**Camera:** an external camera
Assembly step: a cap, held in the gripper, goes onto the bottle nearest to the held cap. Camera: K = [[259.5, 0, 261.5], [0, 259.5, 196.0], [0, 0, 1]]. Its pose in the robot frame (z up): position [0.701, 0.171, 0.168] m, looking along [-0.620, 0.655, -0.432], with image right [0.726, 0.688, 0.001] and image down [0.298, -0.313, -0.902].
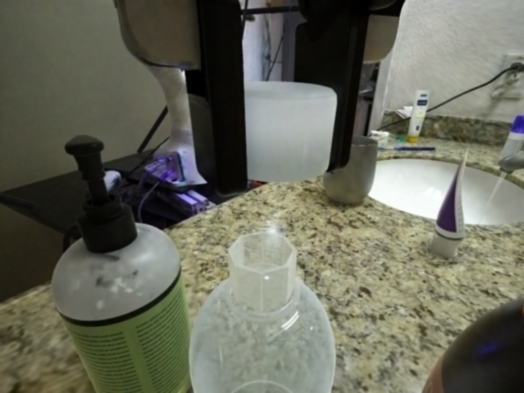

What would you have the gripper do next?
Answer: Tilt the cap's upper end 3° away from the camera, pivoting on its lower end. Move the cap 3.5 mm left and 2.7 mm away from the camera. Then push it straight on.
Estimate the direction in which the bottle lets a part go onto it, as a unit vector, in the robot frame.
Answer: [0.00, 0.00, -1.00]
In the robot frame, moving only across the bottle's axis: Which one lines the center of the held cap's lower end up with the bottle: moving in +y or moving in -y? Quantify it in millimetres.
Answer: 0.3 mm -y
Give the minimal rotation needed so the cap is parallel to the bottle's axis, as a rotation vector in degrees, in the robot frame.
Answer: [-1, -3, 0]
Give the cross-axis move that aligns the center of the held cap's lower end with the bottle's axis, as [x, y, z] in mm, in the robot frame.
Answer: [-4.5, -0.3, 0.0]
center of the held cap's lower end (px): [275, 160]
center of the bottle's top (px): [262, 249]
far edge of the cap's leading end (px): [274, 144]
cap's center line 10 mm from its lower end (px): [277, 124]
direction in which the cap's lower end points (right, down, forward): [-0.02, 0.88, 0.48]
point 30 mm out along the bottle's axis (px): [262, 166]
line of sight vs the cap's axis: 69°
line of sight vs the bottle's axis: 53°
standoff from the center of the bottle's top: 32.7 mm
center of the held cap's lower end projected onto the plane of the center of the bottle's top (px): [272, 255]
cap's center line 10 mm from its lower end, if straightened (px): [276, 123]
